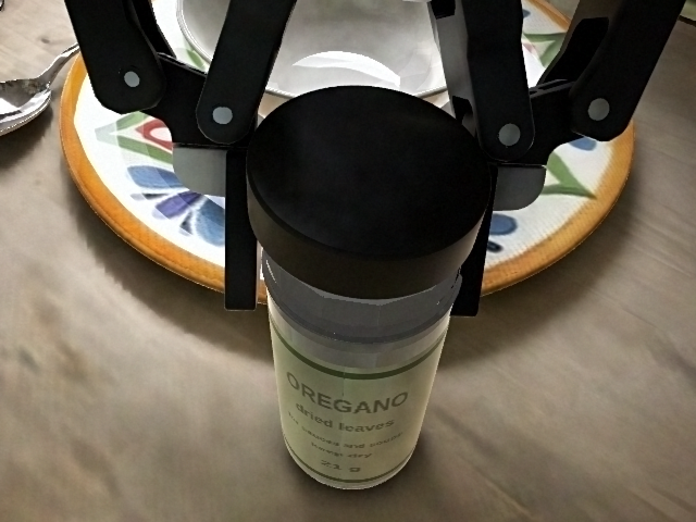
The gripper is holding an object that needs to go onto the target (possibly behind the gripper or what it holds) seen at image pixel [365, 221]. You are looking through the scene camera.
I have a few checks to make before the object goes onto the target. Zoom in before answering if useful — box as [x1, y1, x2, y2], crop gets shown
[150, 70, 490, 410]
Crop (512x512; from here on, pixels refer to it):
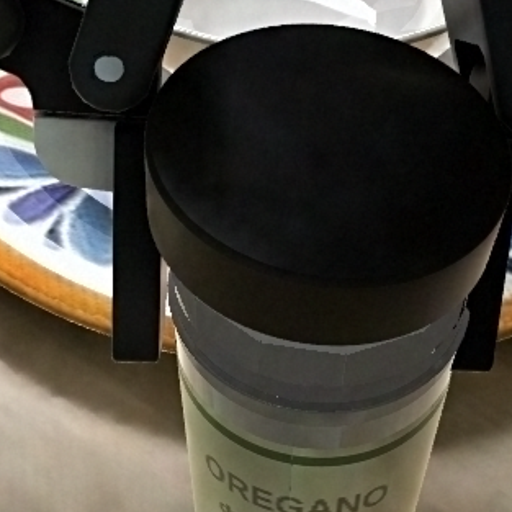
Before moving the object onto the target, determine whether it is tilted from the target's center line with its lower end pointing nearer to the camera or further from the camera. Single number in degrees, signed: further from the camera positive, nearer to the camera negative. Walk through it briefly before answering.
If it were straight, the object would be seen about 43° from end-on
It's seen about 43° from end-on
Its back end leans 43 - 43 = 0°
So: 0
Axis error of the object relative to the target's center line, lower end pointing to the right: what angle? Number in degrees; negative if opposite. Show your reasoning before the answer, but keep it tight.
Lower end at [321, 205]
10 mm back along its center line: [329, 156]
If it were straight, that would be at [325, 155]
The difference has a component of 4.0 px to the right
At about 7.23 px/mm, that's 4.0 / 7.23 = 0.6 mm
Its back end leans asin(0.6 / 10) = 3° that way, so its lower end points to the left
So: -3
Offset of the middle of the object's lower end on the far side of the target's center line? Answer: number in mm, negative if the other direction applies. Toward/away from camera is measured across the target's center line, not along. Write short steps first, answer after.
Lower end at [321, 205], target at [324, 229]
Gap along the axis ≈ 2.5 mm
Pushed straight on, it lands at [320, 216]
Its miss has a component of 11.9 px further from the camera
Scale that way ≈ 5.02 px/mm
Offset = 11.9 / 5.02 = 2.4 mm
So: +2.4
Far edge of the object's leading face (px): [331, 89]
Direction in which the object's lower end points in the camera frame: [-0.10, 0.61, 0.79]
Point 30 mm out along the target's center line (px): [339, 66]
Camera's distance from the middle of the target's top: 14.8 cm
